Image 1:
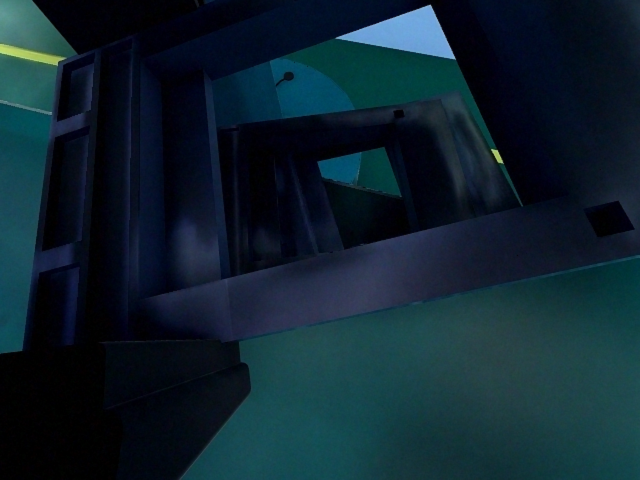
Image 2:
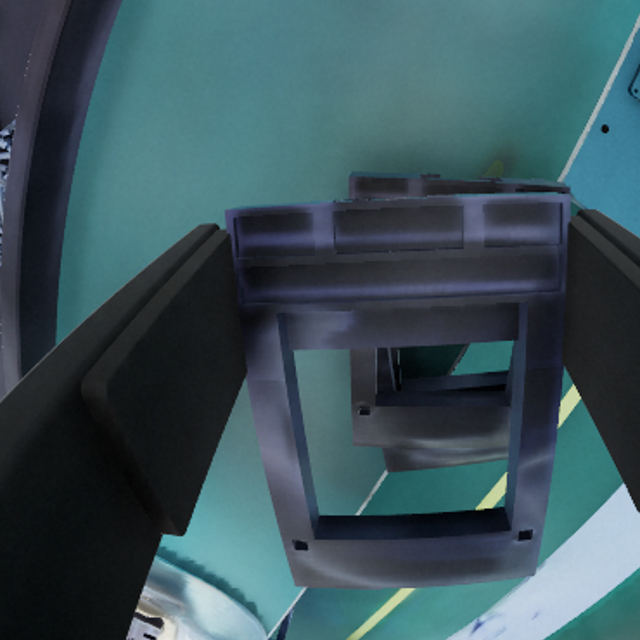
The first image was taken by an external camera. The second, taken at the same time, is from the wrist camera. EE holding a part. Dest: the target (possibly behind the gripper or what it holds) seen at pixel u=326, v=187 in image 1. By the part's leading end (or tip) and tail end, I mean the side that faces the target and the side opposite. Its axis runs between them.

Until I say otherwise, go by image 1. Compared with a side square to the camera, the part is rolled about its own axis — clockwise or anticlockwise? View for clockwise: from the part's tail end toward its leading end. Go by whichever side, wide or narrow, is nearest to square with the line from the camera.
clockwise

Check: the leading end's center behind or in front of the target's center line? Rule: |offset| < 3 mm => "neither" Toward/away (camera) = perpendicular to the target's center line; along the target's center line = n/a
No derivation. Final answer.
in front

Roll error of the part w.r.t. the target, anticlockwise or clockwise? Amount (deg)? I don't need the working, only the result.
anticlockwise, 4.4°

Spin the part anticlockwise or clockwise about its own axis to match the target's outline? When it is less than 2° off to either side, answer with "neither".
clockwise

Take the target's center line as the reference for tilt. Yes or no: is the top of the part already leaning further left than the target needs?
yes

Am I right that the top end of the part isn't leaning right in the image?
Yes
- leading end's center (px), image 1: (312, 144)
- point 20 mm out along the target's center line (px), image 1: (325, 145)
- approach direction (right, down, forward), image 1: [0.04, 0.30, 0.95]
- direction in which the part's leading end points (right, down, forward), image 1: [0.20, 0.27, 0.94]
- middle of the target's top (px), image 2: (450, 335)
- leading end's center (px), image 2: (407, 419)
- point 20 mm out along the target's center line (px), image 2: (460, 379)
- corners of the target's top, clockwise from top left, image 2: (347, 175), (571, 186), (523, 446), (351, 447)
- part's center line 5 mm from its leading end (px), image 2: (408, 433)
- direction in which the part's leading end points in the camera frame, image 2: [-0.02, -0.20, 0.98]
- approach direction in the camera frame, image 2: [-0.01, -0.36, 0.93]
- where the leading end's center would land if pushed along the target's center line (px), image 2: (404, 323)
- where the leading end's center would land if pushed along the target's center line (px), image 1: (321, 227)

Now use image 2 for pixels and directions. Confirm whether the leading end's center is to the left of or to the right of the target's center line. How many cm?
left, 1.14 cm

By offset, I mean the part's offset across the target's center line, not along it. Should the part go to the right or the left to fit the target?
It should go to the right.
